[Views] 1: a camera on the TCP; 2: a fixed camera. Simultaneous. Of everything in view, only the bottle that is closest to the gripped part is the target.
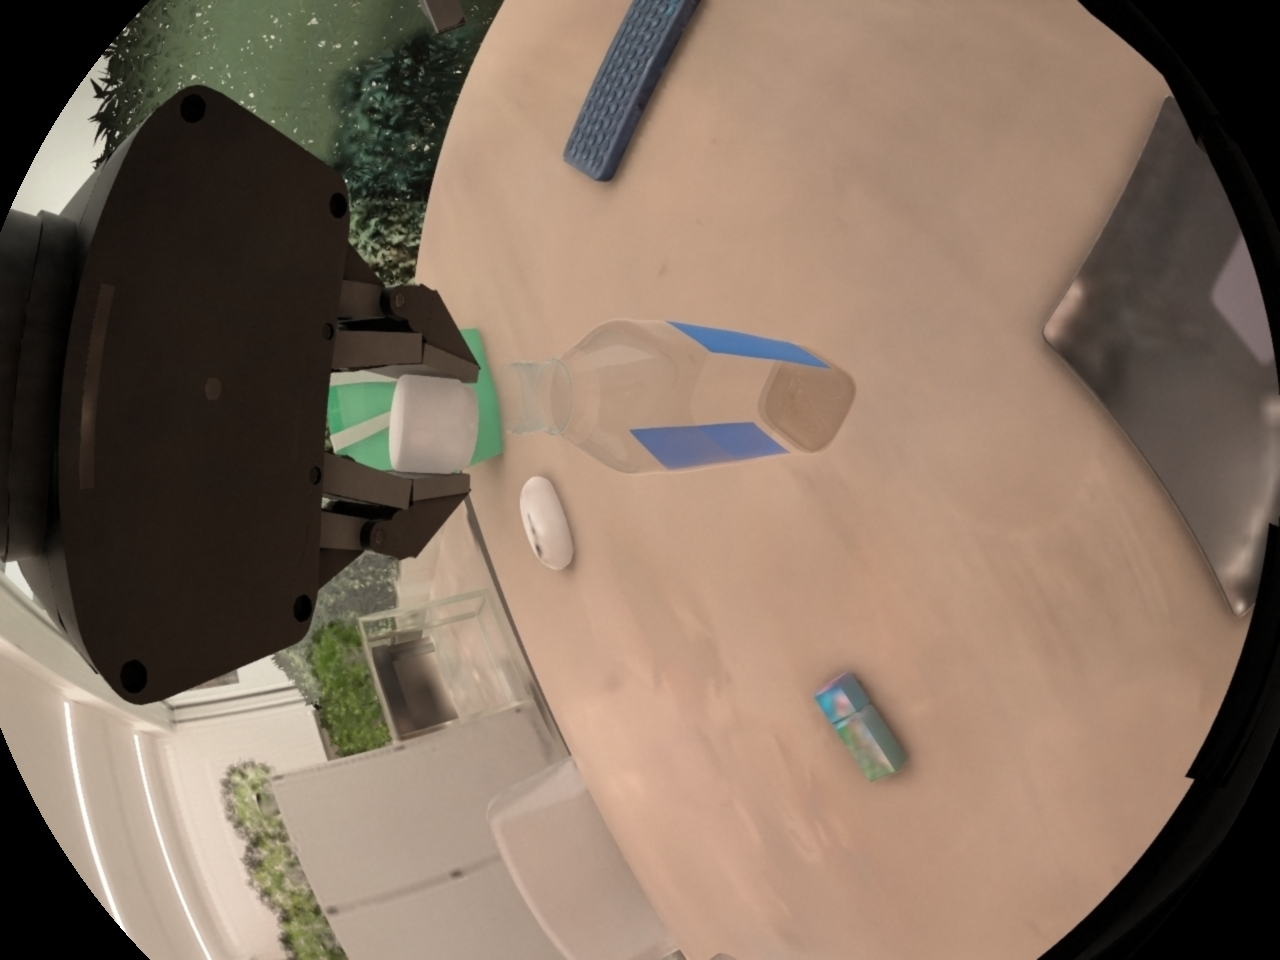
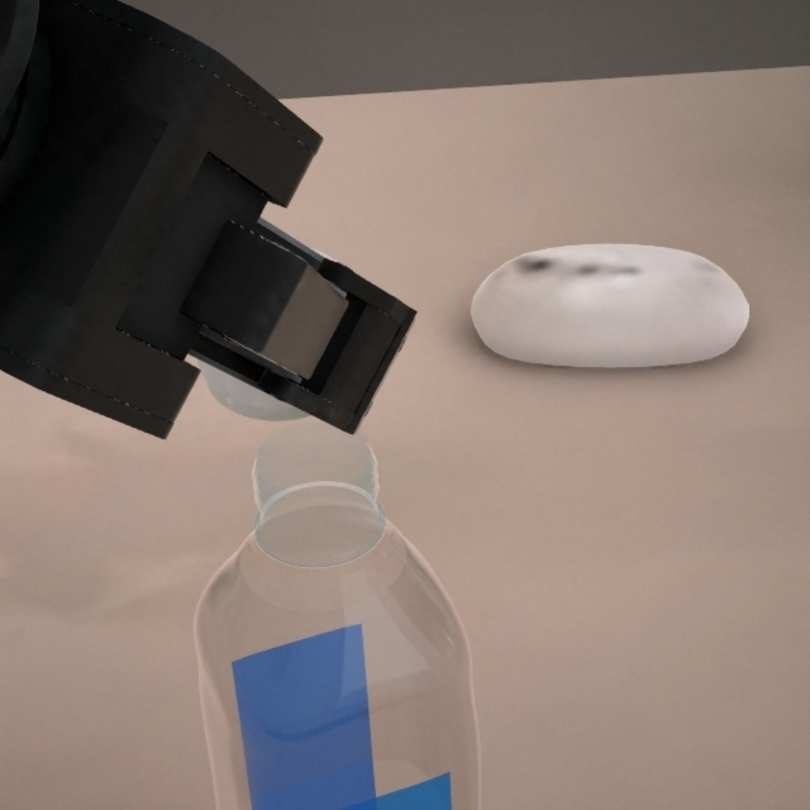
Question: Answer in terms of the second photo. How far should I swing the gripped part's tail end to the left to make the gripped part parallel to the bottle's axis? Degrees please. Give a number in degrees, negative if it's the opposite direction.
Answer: 6

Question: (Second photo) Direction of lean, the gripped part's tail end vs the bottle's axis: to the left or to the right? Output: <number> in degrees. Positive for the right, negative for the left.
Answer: 6

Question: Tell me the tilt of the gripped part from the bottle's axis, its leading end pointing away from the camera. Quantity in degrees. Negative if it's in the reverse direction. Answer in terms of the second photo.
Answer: 5

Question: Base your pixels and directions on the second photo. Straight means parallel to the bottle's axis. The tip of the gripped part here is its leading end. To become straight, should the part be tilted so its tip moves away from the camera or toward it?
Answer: It should be tilted so its tip moves toward the camera.

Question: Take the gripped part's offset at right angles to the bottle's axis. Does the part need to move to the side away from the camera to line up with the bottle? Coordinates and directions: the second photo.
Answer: No

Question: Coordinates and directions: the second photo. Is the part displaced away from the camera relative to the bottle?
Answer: Yes

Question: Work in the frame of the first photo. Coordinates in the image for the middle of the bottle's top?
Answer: [512, 397]

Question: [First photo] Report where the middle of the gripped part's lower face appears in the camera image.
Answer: [465, 427]

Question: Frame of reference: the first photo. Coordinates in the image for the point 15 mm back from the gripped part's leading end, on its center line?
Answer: [423, 424]

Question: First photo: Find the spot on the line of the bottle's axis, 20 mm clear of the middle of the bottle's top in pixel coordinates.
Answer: [459, 400]

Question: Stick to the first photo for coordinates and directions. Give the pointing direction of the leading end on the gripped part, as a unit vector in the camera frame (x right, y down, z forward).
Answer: [0.78, 0.03, 0.63]

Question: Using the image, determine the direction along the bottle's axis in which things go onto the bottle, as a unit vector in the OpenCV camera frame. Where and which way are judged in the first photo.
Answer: [0.78, -0.12, 0.62]

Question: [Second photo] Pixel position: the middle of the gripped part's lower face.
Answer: [274, 378]

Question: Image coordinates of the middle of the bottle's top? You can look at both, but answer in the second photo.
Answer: [314, 464]

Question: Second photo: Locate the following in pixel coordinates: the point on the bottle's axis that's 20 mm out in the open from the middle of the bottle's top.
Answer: [307, 386]

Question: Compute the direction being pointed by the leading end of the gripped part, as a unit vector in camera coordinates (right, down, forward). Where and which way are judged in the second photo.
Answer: [-0.08, 0.78, 0.63]

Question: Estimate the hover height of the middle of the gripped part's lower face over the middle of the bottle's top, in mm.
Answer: 18.5

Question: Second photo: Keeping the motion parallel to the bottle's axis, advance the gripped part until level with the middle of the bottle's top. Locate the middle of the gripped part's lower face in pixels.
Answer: [281, 449]

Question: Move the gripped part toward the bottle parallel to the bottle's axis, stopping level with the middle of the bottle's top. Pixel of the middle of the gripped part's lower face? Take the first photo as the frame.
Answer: [513, 423]
